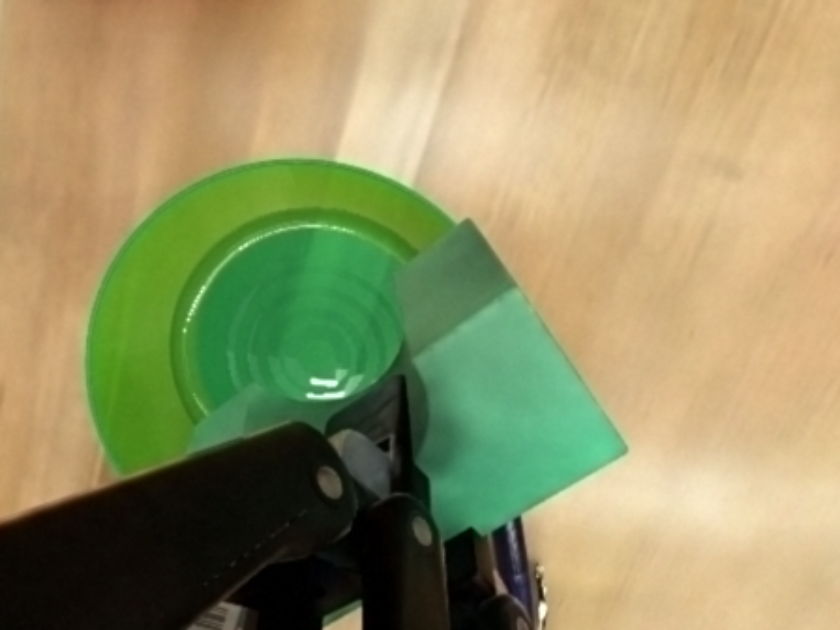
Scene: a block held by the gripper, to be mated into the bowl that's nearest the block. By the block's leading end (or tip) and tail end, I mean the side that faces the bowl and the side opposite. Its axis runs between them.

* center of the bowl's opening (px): (307, 391)
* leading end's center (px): (375, 388)
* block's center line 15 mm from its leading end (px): (379, 426)
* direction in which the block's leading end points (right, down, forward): [-0.07, -0.54, 0.84]
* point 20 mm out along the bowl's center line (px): (300, 413)
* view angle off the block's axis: 31.0 degrees
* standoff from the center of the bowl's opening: 31.9 mm
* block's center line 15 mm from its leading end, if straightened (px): (377, 408)
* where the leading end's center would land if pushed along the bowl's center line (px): (372, 357)

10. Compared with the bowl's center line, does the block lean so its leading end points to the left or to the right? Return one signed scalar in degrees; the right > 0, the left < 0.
-1.5

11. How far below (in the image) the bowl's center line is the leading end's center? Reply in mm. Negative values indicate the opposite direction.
-9.3

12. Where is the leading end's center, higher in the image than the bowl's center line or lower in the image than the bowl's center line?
higher

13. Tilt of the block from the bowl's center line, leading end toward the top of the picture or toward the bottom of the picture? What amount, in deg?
up, 15.5 degrees

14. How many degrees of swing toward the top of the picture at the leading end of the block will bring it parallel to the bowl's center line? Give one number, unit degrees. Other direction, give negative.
-15.5

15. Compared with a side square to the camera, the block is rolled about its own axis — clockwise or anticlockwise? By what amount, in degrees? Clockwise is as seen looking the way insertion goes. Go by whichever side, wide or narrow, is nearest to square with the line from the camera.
anticlockwise, 33.2 degrees

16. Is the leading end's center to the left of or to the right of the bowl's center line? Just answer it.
right

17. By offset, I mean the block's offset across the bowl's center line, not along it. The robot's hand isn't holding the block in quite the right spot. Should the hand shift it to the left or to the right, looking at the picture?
It should shift it to the left.
